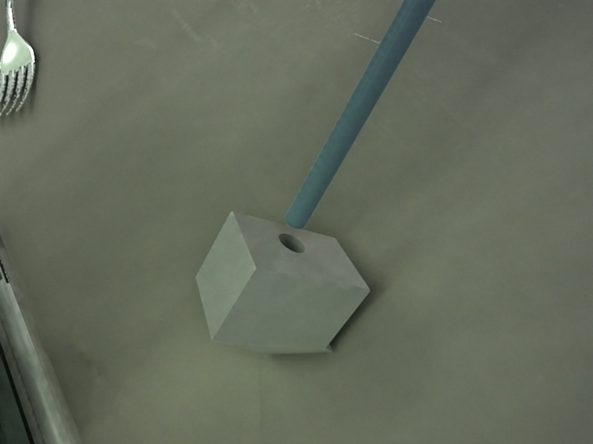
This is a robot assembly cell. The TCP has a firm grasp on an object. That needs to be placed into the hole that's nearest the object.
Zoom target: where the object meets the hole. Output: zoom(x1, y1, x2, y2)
zoom(210, 120, 390, 300)
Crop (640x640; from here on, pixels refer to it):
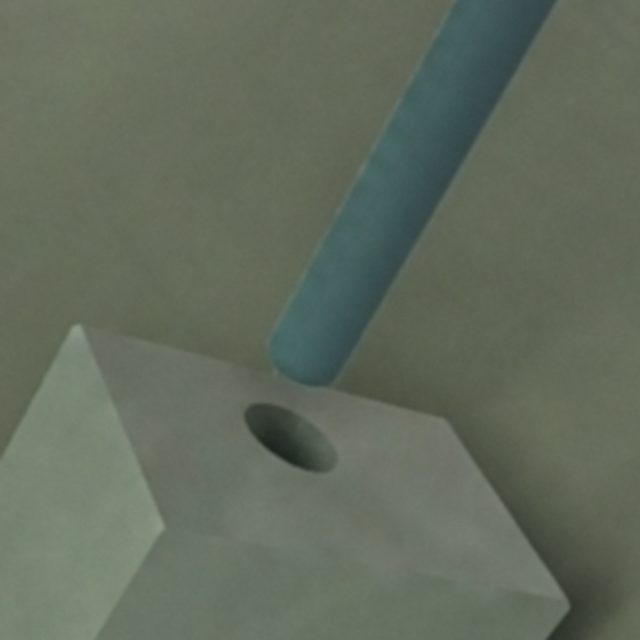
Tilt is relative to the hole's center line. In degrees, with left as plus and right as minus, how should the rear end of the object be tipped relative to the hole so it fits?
-2°
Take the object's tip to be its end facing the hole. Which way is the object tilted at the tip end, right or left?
Right
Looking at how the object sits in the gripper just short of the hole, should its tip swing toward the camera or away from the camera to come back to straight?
Its tip should swing 4° toward the camera.
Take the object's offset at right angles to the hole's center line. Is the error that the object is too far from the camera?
No
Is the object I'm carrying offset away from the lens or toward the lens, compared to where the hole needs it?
It's offset toward the lens.
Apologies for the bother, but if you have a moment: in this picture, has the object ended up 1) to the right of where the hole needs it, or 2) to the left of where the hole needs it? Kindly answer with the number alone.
2
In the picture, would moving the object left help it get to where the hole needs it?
No
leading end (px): [297, 370]
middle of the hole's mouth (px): [291, 437]
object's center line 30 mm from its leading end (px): [478, 49]
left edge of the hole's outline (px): [245, 408]
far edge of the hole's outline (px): [303, 417]
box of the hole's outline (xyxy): [243, 402, 338, 472]
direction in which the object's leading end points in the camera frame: [-0.44, 0.78, 0.45]
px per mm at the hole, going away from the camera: 5.2
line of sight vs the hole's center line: 64°
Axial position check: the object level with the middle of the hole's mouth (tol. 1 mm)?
no
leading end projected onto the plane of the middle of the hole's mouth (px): [261, 426]
